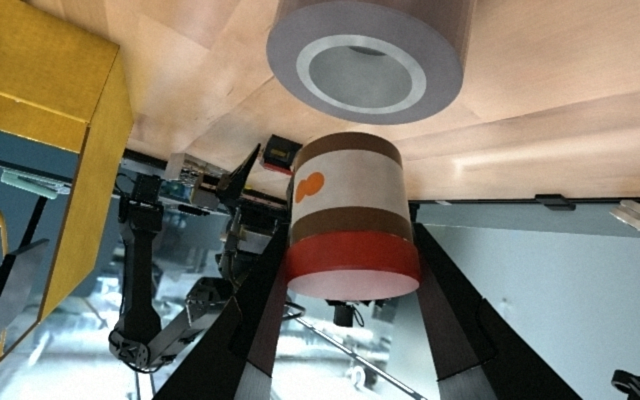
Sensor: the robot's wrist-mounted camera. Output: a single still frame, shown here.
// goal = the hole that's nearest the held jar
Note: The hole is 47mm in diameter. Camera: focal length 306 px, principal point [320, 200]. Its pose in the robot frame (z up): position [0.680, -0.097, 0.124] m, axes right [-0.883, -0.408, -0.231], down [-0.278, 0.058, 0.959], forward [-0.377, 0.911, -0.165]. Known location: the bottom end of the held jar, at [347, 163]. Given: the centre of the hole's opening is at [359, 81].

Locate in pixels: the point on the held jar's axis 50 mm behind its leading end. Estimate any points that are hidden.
[351, 282]
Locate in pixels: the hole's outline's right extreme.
[410, 92]
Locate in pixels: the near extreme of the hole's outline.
[366, 47]
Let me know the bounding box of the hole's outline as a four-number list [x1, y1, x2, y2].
[308, 45, 412, 108]
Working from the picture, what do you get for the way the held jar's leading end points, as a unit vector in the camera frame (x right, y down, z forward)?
[0.02, -0.88, 0.48]
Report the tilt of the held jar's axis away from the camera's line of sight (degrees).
55 degrees
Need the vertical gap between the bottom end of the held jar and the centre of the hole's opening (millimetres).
39.3 mm
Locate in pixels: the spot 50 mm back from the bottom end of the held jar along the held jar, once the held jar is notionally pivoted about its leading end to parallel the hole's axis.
[320, 281]
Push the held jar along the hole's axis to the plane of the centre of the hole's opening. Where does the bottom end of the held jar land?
[366, 80]
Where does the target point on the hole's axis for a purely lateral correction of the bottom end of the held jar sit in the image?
[339, 163]
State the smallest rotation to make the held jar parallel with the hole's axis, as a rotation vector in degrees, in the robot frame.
[-22, 3, 0]
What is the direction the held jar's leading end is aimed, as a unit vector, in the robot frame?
[0.05, 0.38, -0.92]
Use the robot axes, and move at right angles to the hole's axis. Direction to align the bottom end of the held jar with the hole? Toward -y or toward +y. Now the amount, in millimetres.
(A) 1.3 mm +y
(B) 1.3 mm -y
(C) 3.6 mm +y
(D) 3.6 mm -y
C
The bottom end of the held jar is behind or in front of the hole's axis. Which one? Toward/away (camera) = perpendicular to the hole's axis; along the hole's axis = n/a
In front
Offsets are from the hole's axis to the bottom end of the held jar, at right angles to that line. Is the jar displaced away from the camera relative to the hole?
No
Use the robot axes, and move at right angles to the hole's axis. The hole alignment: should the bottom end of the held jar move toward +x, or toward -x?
+x
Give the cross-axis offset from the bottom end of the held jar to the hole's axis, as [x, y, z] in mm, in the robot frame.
[1.9, 3.6, 0.0]
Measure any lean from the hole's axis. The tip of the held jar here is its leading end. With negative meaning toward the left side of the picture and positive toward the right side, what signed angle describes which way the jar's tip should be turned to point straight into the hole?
+12°
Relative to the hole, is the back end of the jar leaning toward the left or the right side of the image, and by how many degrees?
Toward the right side, 12 degrees
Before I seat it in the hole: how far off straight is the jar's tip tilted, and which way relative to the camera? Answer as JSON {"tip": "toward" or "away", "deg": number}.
{"tip": "away", "deg": 19}
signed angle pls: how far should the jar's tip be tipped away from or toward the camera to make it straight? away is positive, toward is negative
-19°
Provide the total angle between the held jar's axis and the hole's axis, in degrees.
23 degrees
